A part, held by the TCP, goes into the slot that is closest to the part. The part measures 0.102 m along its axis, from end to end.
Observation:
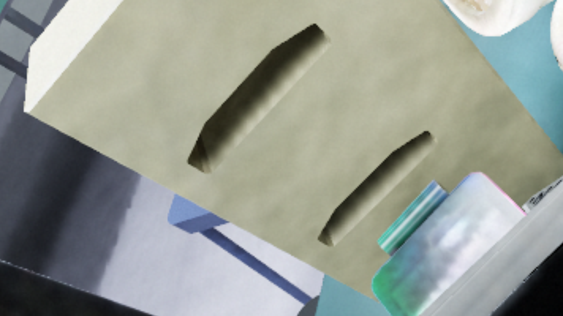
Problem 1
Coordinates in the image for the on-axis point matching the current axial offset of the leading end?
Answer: [391, 217]

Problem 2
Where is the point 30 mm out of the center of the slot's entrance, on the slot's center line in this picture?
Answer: [406, 243]

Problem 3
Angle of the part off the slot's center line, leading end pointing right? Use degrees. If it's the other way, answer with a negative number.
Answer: -8

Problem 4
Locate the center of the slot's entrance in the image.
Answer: [374, 188]

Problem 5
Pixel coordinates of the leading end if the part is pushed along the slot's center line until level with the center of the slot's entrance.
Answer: [390, 182]

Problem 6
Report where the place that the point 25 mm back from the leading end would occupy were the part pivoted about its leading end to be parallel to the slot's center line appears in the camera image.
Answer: [439, 260]

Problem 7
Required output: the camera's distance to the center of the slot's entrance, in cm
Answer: 20.4 cm

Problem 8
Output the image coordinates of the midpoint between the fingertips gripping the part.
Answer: [490, 303]

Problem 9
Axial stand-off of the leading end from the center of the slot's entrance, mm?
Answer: 16 mm

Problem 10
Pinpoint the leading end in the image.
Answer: [408, 211]

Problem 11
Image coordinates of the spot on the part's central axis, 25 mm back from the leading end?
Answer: [453, 262]

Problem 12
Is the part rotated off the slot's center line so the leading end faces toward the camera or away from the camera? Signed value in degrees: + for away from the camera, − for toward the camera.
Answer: -11
